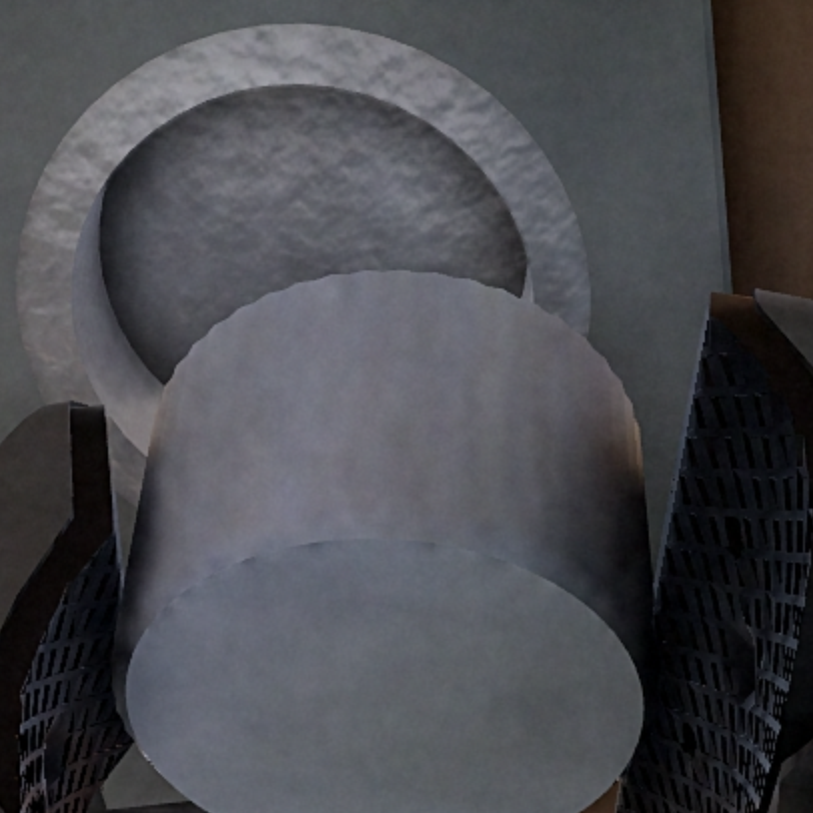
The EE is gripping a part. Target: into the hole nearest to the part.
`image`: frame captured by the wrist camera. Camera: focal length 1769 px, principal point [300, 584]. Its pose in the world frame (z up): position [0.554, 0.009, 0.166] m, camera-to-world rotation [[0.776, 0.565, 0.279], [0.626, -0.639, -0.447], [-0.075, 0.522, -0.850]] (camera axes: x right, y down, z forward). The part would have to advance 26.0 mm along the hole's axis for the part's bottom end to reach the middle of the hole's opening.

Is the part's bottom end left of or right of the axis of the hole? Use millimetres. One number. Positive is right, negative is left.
+9.0
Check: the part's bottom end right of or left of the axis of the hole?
Right
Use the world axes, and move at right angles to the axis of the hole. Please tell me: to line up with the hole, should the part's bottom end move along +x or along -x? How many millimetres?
-x, 7.6 mm
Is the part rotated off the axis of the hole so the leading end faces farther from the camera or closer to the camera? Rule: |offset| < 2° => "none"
Closer
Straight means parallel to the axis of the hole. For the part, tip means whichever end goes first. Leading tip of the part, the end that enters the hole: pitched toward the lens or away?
Toward the lens
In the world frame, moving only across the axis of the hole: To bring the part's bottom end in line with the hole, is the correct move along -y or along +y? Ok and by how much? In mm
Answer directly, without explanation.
-y, 5.0 mm
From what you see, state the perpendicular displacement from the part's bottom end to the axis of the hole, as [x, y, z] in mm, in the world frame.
[-7.6, -5.0, 0.0]
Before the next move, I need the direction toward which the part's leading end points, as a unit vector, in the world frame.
[-0.18, 0.21, -0.96]
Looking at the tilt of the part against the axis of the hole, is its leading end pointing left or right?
Left
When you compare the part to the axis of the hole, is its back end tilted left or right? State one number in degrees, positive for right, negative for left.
+2
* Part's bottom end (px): [394, 465]
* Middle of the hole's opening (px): [300, 315]
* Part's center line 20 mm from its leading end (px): [384, 670]
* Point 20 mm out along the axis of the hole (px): [281, 416]
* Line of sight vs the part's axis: 44°
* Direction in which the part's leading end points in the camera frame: [0.07, -0.74, 0.67]
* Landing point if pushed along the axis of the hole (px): [402, 327]
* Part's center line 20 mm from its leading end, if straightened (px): [384, 607]
